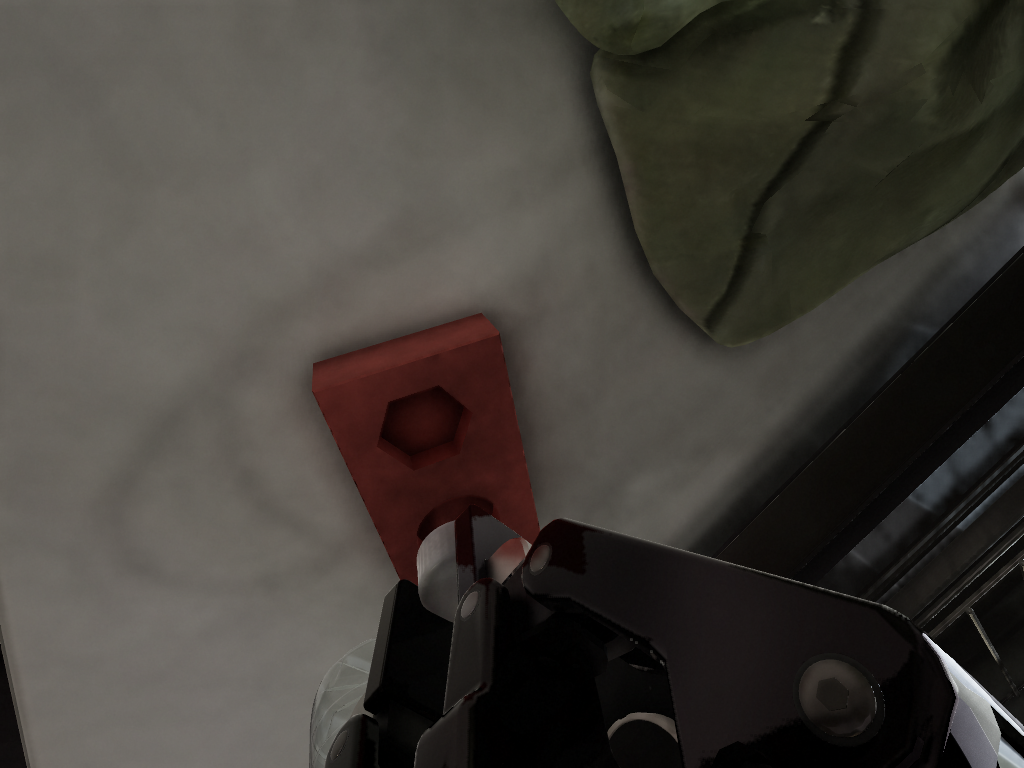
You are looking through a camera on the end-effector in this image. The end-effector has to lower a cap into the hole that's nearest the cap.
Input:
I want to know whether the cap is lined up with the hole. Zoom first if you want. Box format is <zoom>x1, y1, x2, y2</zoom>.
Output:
<zoom>340, 380, 560, 600</zoom>
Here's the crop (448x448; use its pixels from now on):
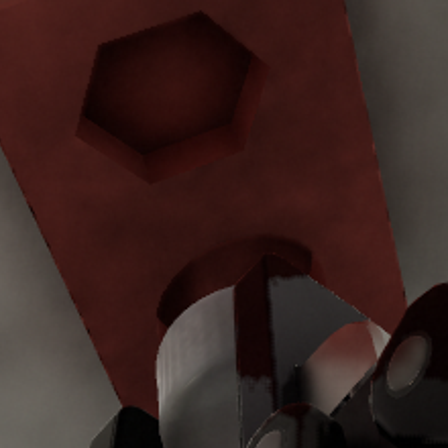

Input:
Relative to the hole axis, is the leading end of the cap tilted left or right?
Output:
Right

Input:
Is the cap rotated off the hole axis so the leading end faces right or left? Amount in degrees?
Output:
Right, 7 degrees
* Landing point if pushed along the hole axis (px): (225, 288)
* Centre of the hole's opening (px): (243, 305)

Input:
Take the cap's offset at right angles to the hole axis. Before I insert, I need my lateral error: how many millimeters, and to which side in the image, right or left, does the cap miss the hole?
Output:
2 mm, left

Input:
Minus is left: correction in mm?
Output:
2 mm
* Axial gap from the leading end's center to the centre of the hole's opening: 0.016 m
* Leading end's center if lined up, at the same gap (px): (268, 377)

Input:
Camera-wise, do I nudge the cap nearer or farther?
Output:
farther
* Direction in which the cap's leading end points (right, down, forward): [-0.20, -0.36, 0.91]
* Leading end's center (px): (249, 359)

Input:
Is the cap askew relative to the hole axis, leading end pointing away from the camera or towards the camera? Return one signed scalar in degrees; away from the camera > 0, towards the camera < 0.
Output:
7
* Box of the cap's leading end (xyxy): [156, 283, 339, 431]
